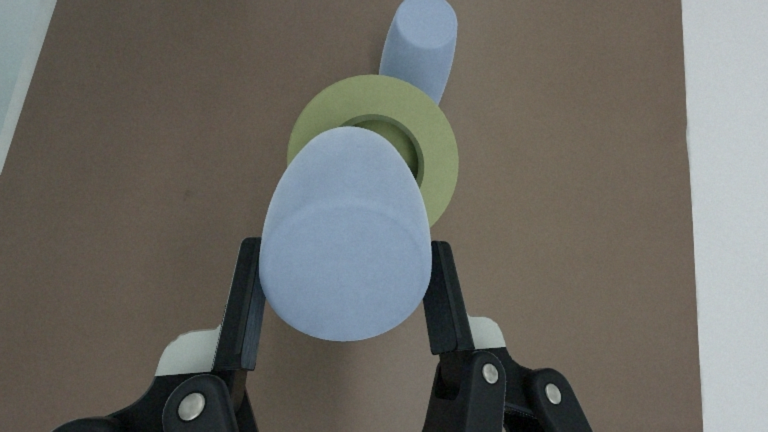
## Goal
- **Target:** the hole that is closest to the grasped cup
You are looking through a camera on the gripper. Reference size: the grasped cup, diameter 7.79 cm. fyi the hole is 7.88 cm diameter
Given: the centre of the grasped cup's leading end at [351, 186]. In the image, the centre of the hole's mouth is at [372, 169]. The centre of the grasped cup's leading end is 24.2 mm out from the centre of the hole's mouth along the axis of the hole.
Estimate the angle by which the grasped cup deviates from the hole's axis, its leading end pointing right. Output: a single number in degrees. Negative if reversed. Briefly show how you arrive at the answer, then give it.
Leading end at [351, 186]
50 mm back along its center line: [350, 213]
If it were straight, that would be at [338, 200]
The difference has a component of 11.0 px right
At about 2.01 px/mm, that's 11.0 / 2.01 = 5.5 mm
Its rear end leans asin(5.5 / 50) = 6° that way, so its leading end points left
=> -6

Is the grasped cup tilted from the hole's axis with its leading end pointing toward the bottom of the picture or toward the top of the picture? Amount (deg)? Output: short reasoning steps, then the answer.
Leading end at [351, 186]
50 mm back along its center line: [350, 213]
If it were straight, that would be at [338, 200]
The difference has a component of 13.7 px toward the bottom of the picture
At about 1.96 px/mm, that's 13.7 / 1.96 = 7.0 mm
Its rear end leans asin(7.0 / 50) = 8° that way, so its leading end points toward the top of the picture
=> 8° up

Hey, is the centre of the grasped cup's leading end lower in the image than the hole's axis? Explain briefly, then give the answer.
Leading end at [351, 186], hole at [372, 169]
Gap along the axis ≈ 24.2 mm
Pushed straight in, it lands at [355, 182]
Its miss has a component of 13.6 px toward the bottom of the picture
Scale that way ≈ 1.31 px/mm
Offset = 13.6 / 1.31 = 10.4 mm
=> Yes

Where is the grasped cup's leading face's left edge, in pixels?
[292, 188]

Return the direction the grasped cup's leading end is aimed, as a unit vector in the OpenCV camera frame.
[-0.11, -0.38, 0.92]

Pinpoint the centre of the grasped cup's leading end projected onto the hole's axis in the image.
[371, 171]
